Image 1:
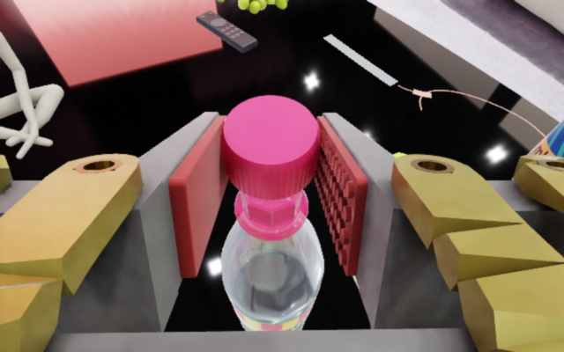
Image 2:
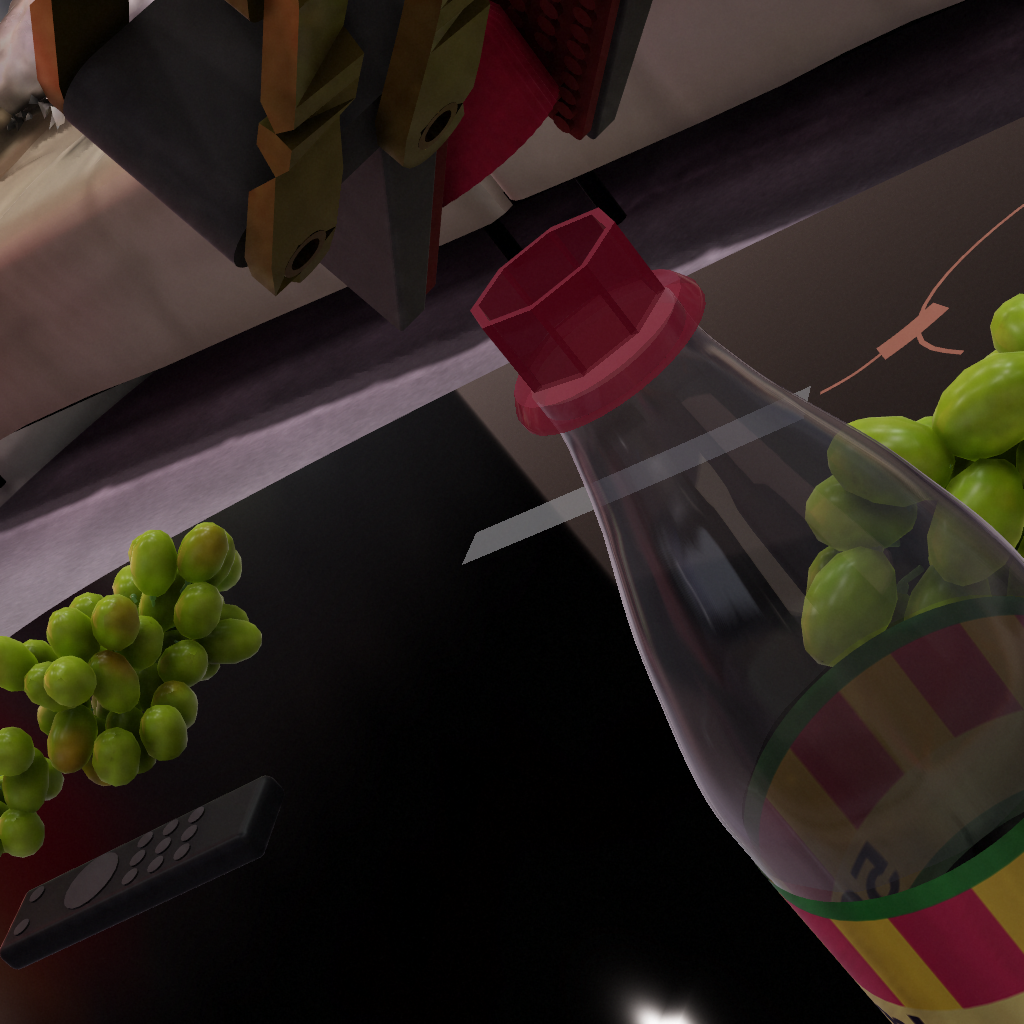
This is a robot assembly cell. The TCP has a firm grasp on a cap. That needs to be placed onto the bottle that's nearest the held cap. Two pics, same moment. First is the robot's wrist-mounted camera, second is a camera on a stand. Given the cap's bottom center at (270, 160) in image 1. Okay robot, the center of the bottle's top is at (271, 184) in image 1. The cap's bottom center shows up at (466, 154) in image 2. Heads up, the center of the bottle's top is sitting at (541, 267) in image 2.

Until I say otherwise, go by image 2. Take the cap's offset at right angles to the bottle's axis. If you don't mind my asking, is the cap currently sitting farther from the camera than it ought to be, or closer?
closer
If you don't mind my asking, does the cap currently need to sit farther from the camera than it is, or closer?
farther
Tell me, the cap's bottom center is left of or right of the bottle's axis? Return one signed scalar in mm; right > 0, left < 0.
1.5
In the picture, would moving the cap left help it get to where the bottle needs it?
Yes
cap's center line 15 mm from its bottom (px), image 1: (270, 129)
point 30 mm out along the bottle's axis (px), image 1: (270, 131)
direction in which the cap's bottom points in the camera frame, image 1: [-0.03, 0.57, 0.82]
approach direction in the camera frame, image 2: [0.59, 0.70, 0.39]
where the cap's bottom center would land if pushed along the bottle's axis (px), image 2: (553, 266)
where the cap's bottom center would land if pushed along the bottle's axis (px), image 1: (271, 192)
